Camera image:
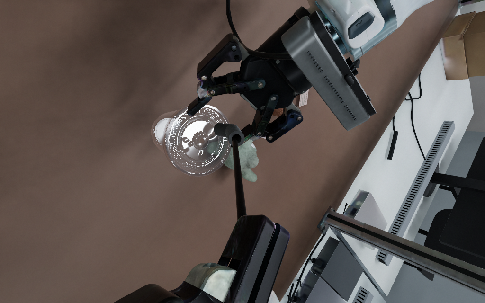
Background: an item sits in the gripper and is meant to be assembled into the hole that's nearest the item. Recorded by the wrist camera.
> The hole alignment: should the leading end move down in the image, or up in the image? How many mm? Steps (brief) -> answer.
Leading end at [234, 141], hole at [236, 138]
Gap along the axis ≈ 9.3 mm
Pushed straight in, it lands at [233, 139]
Its miss has a component of 0.6 px down in the image
Scale that way ≈ 0.86 px/mm
Offset = 0.6 / 0.86 = 0.7 mm
Answer: 0.7 mm up
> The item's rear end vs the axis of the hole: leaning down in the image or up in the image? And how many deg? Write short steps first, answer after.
Leading end at [234, 141]
50 mm back along its center line: [236, 159]
If it were straight, that would be at [241, 154]
The difference has a component of 4.7 px down in the image
At about 1.04 px/mm, that's 4.7 / 1.04 = 4.5 mm
Its rear end leans asin(4.5 / 50) = 5° that way, so its leading end points up in the image
Answer: 5° down
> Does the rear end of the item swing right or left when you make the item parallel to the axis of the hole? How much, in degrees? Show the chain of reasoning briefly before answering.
Leading end at [234, 141]
50 mm back along its center line: [236, 159]
If it were straight, that would be at [241, 154]
The difference has a component of 4.8 px left
At about 1.09 px/mm, that's 4.8 / 1.09 = 4.4 mm
Its rear end leans asin(4.4 / 50) = 5° that way, so its leading end points right
Answer: 5° right
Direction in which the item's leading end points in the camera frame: [-0.06, -0.36, 0.93]
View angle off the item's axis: 19°
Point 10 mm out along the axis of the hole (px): [237, 140]
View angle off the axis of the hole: 15°
